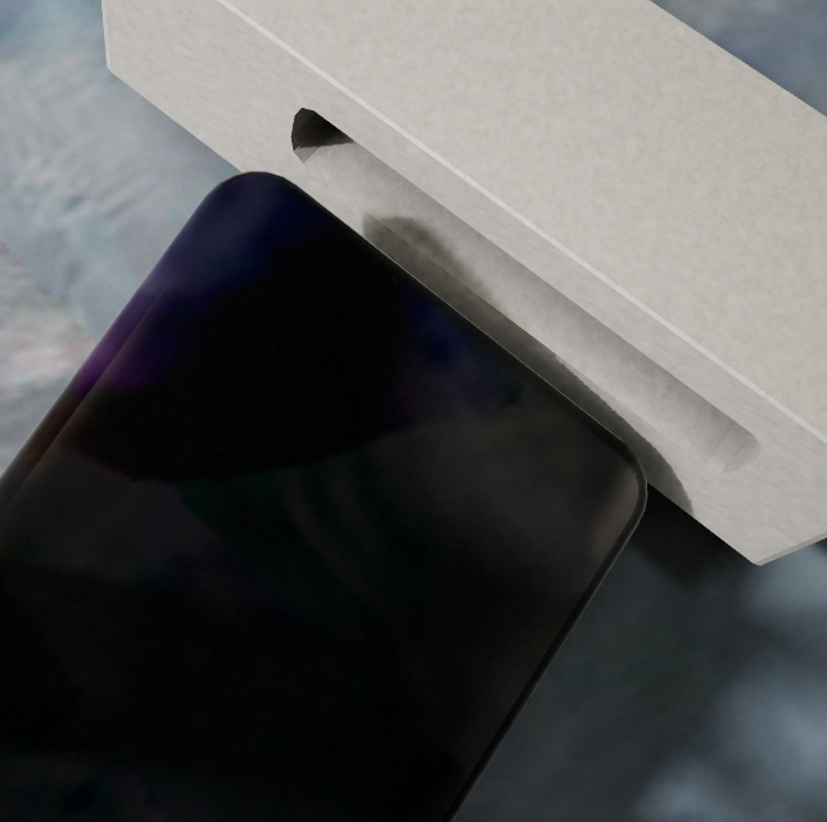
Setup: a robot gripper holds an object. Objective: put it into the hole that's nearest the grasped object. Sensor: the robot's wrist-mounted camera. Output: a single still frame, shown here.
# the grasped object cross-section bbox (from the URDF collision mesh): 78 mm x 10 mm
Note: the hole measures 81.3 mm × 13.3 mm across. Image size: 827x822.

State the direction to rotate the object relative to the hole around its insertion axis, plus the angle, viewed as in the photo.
counterclockwise, 19°
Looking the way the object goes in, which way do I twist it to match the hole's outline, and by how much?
Counterclockwise, 19°
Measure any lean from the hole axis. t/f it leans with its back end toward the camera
false
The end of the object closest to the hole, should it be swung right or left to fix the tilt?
It should be swung right.
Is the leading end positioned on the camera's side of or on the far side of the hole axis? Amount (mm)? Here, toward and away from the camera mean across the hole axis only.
Far side, 0.4 mm
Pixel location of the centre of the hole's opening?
(508, 287)
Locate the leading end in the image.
(458, 317)
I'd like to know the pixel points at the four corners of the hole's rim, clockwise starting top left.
(297, 98), (772, 449), (722, 479), (288, 152)
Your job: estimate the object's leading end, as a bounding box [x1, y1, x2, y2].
[257, 157, 655, 459]
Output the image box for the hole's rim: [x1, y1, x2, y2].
[288, 98, 772, 479]
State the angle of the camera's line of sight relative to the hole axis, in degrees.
57 degrees
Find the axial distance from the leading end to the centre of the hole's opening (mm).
8.8 mm
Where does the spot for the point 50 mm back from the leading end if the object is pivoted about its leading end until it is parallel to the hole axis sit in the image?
(229, 577)
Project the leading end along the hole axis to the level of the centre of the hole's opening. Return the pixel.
(493, 277)
